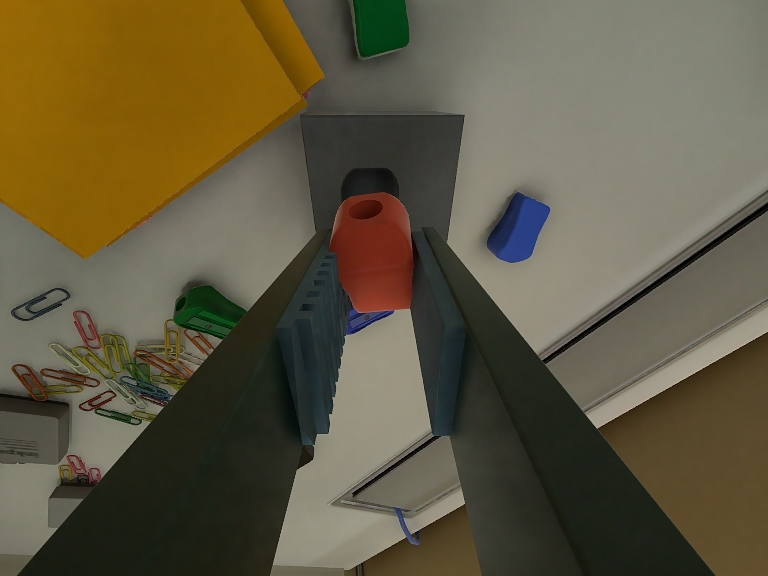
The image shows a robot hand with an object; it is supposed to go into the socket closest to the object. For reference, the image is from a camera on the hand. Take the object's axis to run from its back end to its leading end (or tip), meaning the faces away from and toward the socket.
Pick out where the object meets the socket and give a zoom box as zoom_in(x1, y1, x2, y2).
zoom_in(260, 30, 540, 310)
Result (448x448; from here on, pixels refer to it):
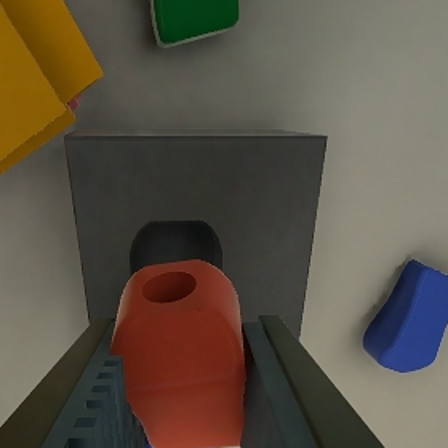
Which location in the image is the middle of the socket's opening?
(177, 300)
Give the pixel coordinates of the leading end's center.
(189, 349)
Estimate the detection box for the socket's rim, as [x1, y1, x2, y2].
[130, 220, 222, 369]
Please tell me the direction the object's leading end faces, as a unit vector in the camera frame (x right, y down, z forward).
[0.01, -0.74, 0.68]
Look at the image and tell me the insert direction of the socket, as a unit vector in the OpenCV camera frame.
[-0.16, -0.55, 0.82]
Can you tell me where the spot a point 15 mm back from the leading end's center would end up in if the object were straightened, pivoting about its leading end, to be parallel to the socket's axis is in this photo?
(203, 391)
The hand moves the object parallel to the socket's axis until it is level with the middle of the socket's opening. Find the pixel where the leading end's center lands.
(169, 288)
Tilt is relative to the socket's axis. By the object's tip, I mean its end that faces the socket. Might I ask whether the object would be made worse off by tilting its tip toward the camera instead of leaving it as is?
Yes
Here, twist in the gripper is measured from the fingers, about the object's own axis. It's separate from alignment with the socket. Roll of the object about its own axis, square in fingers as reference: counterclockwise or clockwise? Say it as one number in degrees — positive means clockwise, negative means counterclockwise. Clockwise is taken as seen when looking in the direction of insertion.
-7.9
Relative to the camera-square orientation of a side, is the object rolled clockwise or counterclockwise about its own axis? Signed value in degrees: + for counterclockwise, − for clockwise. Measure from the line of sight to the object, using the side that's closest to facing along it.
10.7
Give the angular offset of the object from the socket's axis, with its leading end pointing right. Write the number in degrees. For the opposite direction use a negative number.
12.6
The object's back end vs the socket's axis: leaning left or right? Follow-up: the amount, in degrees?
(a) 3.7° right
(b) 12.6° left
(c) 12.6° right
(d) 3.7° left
b
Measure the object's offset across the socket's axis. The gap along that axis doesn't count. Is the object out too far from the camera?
No
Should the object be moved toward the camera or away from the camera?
away from the camera
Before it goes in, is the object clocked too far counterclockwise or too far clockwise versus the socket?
counterclockwise
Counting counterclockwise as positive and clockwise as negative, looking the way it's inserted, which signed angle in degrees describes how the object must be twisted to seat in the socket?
-9.8°
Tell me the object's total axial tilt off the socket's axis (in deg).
16.6°
